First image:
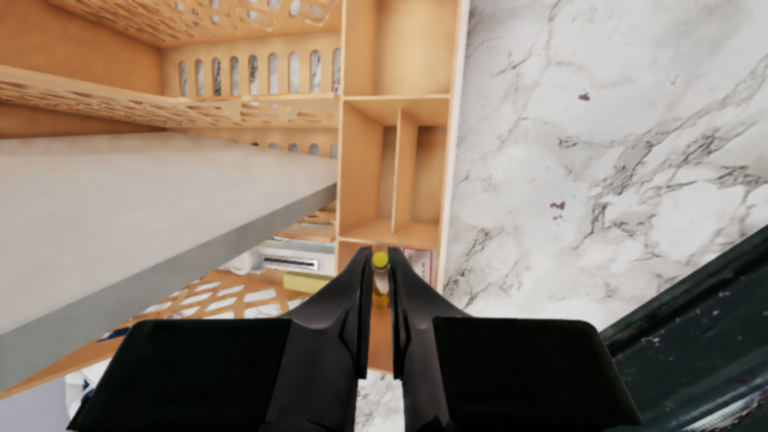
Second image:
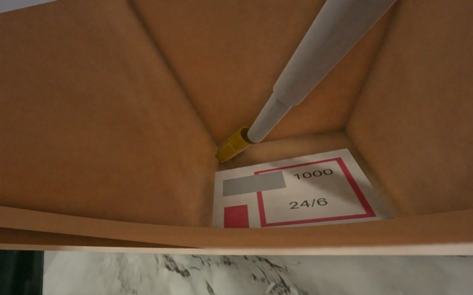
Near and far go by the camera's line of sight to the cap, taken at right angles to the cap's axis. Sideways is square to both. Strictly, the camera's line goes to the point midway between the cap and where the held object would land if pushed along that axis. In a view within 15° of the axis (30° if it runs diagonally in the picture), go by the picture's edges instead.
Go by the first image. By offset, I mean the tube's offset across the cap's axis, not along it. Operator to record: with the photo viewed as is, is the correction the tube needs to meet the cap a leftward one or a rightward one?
Leftward

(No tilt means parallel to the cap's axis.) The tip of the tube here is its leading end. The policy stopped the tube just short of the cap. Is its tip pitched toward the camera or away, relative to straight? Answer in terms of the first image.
Its tip is pitched away from the camera.

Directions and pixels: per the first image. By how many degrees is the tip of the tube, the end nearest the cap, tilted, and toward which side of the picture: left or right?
2° to the right

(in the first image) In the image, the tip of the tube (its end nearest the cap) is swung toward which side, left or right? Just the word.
right

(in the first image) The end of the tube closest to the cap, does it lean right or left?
It leans right.
